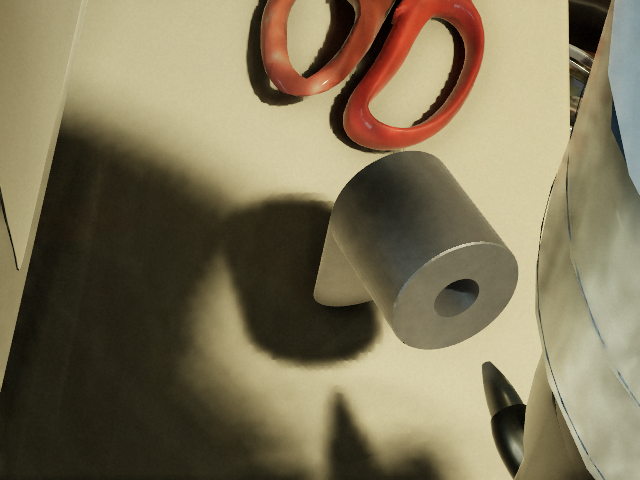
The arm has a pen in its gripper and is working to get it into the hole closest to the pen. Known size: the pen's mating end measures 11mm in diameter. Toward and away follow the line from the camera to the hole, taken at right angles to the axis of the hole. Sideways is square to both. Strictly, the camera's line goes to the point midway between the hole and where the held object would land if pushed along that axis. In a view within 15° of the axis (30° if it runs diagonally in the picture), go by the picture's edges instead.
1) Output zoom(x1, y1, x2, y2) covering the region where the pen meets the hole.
zoom(350, 190, 640, 480)
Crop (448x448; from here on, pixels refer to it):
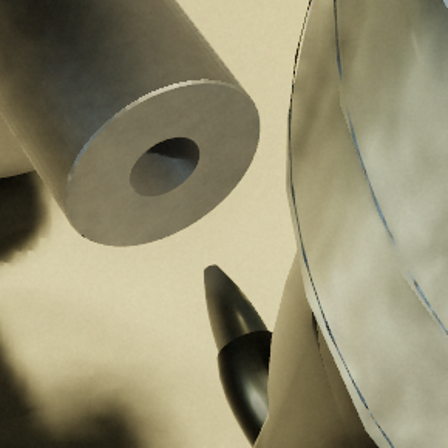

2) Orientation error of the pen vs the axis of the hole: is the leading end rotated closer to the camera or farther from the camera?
closer

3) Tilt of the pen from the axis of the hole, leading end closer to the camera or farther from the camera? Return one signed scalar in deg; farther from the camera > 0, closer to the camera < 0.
-6

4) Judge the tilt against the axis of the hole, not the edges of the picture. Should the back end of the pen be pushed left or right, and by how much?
Right, 9°

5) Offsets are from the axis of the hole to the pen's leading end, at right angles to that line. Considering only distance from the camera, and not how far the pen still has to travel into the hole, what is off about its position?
It is too far from the camera

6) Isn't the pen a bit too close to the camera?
No

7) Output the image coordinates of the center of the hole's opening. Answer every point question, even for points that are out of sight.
(164,167)

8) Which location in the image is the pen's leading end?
(210,267)

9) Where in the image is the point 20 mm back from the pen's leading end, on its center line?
(254,365)

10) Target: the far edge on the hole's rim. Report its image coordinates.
(178,186)

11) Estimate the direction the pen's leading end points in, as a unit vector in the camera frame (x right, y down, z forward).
[-0.30, -0.76, 0.57]

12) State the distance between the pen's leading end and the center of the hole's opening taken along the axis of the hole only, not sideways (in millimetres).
19 mm

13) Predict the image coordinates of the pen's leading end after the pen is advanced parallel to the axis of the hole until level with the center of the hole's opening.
(158,193)

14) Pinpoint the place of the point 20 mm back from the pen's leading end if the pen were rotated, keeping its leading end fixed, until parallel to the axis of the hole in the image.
(267,351)
